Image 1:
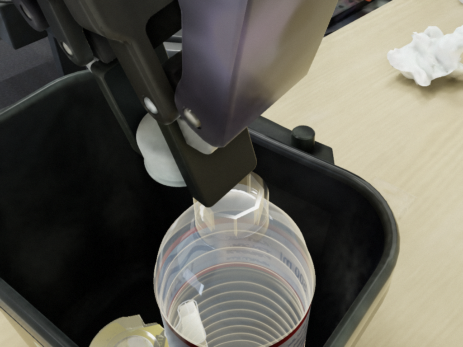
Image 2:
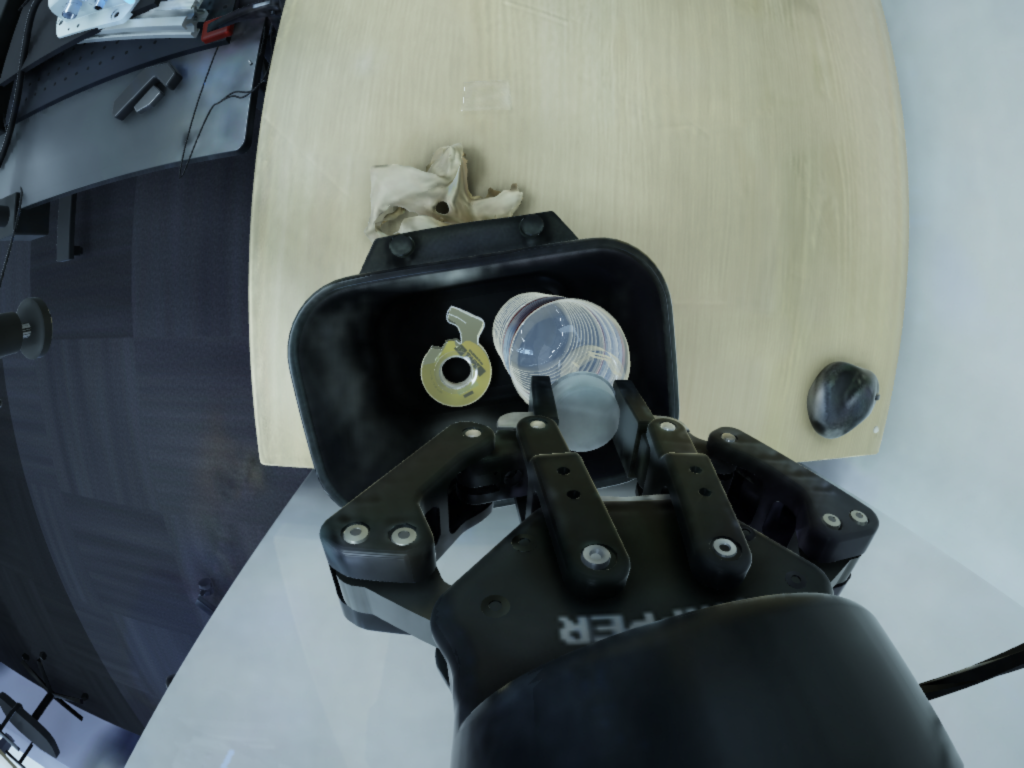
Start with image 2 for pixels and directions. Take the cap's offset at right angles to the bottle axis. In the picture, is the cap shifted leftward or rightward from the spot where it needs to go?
It's shifted leftward.
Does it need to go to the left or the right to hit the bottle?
right
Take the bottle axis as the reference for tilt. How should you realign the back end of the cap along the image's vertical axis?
Tilt it up
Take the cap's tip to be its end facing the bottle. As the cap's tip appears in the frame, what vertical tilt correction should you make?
Tip tilted down
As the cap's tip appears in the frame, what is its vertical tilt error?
Tip tilted up
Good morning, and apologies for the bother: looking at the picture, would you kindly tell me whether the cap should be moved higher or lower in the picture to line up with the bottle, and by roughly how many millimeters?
Higher, by 6.4 mm
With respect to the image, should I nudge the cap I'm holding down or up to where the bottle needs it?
up
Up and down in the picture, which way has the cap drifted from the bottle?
Down
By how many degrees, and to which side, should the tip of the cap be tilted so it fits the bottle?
6° to the left
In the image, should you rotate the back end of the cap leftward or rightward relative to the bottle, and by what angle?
Rightward, 6°
